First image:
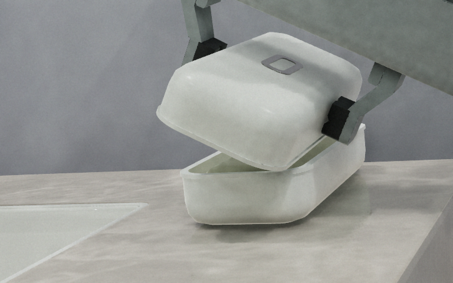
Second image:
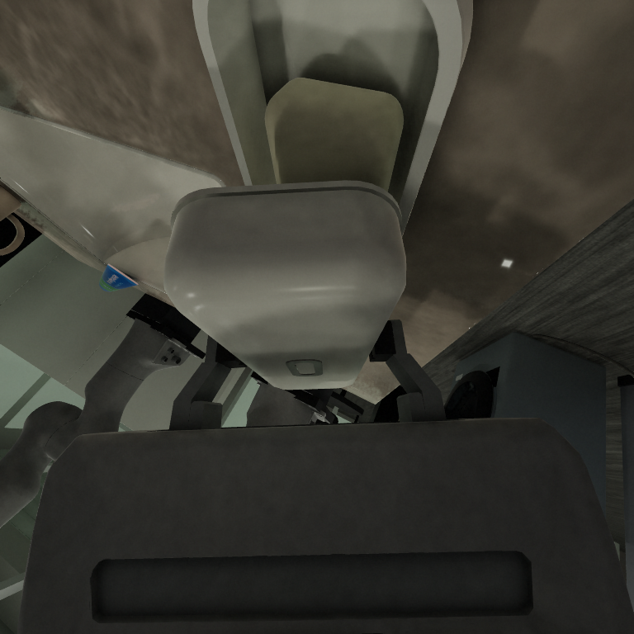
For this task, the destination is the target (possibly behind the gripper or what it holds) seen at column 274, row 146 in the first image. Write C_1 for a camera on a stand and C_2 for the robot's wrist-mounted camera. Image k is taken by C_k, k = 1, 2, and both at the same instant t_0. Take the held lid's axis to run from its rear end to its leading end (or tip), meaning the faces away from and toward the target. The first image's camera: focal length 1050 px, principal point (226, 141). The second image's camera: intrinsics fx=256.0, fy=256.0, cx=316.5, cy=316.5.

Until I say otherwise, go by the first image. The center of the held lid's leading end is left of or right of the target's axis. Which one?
left

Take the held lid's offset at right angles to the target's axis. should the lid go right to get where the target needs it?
yes

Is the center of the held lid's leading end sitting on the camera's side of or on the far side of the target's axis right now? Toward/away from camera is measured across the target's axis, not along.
camera's side

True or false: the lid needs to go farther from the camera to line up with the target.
True

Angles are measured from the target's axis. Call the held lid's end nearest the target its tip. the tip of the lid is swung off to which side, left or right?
left

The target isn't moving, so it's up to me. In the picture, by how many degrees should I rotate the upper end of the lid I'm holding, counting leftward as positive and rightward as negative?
25°

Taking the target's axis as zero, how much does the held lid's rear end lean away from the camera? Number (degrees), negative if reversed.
-12

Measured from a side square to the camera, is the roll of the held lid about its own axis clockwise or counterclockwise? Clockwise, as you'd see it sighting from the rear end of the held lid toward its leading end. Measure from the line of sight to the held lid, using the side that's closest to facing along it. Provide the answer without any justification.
clockwise
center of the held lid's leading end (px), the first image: (263, 113)
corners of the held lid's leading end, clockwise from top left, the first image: (144, 115), (254, 64), (357, 111), (275, 178)
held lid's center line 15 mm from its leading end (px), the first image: (274, 86)
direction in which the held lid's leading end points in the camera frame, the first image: [-0.33, 0.88, 0.33]
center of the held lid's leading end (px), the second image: (305, 316)
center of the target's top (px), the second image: (319, 266)
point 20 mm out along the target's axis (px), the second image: (300, 298)
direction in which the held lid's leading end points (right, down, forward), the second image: [-0.03, -0.91, 0.40]
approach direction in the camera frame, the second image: [0.44, -0.81, 0.39]
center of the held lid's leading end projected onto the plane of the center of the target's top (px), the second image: (322, 287)
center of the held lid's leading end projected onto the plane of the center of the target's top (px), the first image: (267, 152)
